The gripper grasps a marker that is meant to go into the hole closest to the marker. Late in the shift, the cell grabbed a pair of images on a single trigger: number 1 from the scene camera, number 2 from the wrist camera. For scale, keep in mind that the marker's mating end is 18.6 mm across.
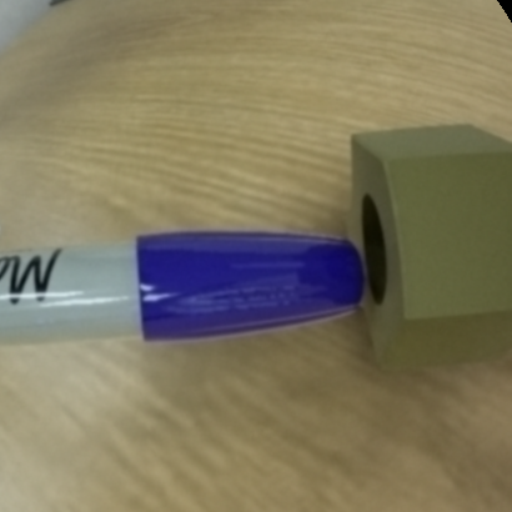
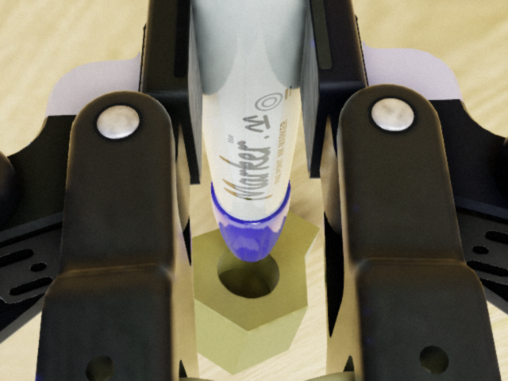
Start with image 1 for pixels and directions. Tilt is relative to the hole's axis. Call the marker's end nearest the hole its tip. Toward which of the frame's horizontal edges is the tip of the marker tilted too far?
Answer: Toward the bottom edge
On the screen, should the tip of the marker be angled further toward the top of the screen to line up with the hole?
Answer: Yes
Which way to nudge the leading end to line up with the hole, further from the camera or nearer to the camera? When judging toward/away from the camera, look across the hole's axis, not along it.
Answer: Nearer
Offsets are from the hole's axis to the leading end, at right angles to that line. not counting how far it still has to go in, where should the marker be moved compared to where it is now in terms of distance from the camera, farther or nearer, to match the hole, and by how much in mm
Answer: nearer, 7.2 mm
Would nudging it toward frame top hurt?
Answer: No
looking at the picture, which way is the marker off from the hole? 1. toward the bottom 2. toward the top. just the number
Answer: 1
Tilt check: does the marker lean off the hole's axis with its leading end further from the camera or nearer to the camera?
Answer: Further
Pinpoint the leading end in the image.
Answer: (346, 276)
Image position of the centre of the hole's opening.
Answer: (373, 249)
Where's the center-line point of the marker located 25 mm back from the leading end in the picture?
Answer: (237, 282)
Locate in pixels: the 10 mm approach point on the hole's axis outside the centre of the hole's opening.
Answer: (326, 254)
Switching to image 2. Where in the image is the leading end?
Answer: (251, 240)
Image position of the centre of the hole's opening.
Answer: (248, 270)
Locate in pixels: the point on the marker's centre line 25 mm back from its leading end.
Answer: (250, 212)
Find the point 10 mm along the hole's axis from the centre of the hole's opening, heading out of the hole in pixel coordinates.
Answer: (253, 252)
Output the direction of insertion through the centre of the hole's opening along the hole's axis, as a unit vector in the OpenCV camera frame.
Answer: [-0.17, 0.66, 0.73]
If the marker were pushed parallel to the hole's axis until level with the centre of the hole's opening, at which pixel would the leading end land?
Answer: (248, 249)
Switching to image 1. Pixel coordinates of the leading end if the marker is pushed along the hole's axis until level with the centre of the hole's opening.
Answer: (369, 274)
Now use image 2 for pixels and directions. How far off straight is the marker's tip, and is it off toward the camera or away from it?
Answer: 21°, away from the camera
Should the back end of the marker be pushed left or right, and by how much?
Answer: Right, 5°
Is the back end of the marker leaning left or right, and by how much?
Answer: Left, 5°
